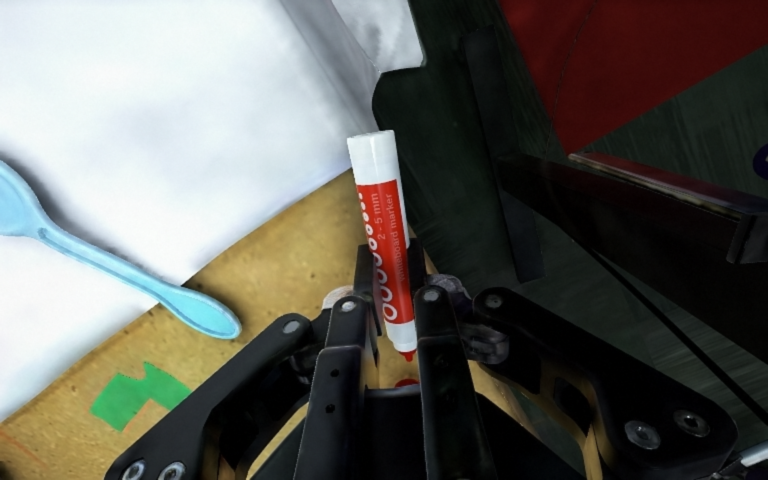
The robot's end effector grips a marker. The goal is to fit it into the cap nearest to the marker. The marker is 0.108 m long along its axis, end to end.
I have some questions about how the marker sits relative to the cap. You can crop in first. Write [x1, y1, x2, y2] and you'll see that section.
[330, 280, 470, 420]
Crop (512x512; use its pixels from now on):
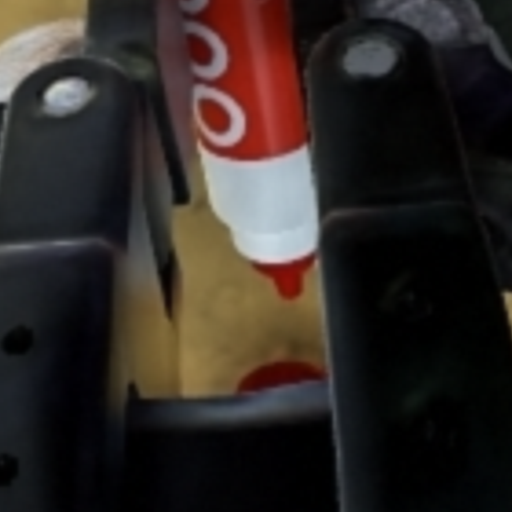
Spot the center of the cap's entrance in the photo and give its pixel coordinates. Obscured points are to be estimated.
(290, 402)
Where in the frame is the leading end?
(290, 291)
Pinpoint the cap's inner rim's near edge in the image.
(291, 440)
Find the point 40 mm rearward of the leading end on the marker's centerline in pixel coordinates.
(245, 33)
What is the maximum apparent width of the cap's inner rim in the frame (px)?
96 px
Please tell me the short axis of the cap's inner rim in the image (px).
73 px
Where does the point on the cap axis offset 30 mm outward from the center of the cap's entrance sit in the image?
(288, 224)
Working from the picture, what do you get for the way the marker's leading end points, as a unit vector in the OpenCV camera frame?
[0.17, 0.92, 0.35]
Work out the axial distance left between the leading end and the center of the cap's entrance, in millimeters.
19.2 mm
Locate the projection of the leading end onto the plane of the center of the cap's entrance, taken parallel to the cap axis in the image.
(291, 403)
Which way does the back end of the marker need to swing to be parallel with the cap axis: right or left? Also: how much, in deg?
Right, 7°
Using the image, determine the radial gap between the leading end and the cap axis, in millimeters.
0.2 mm
